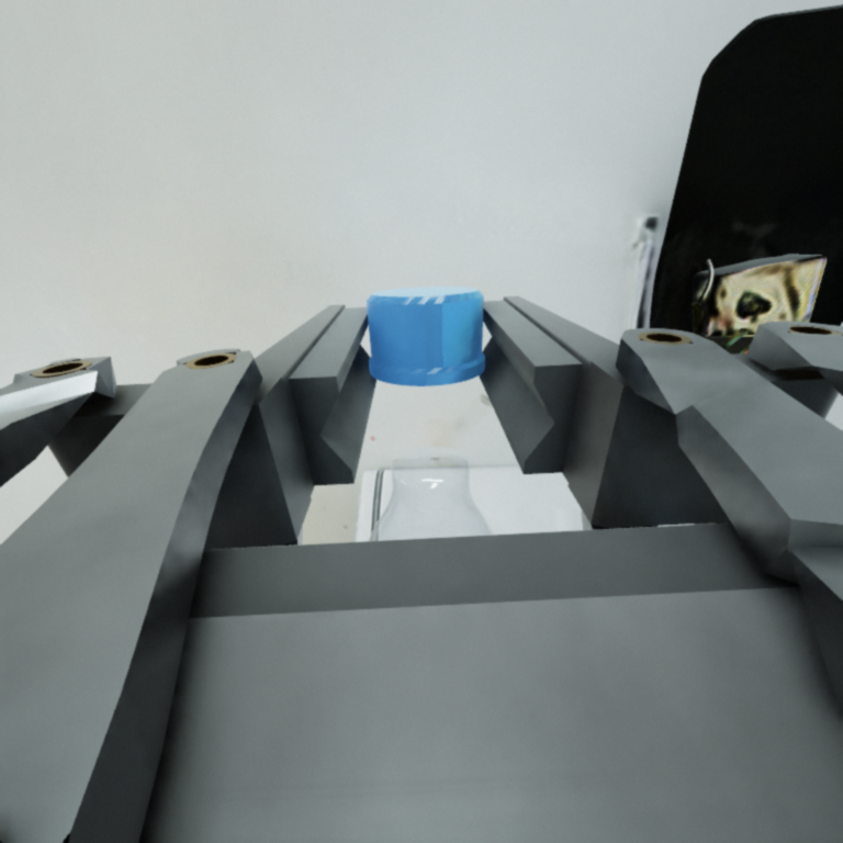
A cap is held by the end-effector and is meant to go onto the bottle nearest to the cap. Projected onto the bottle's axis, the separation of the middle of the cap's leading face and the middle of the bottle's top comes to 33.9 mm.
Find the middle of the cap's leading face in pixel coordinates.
(427, 367)

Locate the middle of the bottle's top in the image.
(430, 464)

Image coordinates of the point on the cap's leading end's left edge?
(370, 370)

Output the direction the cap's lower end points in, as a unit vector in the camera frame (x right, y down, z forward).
[0.04, 0.91, 0.41]

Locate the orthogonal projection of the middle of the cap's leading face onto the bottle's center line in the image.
(426, 365)

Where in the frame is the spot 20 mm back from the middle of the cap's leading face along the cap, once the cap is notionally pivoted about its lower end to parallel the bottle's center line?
(424, 294)

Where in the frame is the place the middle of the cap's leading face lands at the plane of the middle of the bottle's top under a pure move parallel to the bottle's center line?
(430, 468)

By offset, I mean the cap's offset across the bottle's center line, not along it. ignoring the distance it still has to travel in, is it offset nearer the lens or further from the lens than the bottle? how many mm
nearer the lens, 2 mm

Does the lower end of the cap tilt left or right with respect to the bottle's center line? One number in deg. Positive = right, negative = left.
0
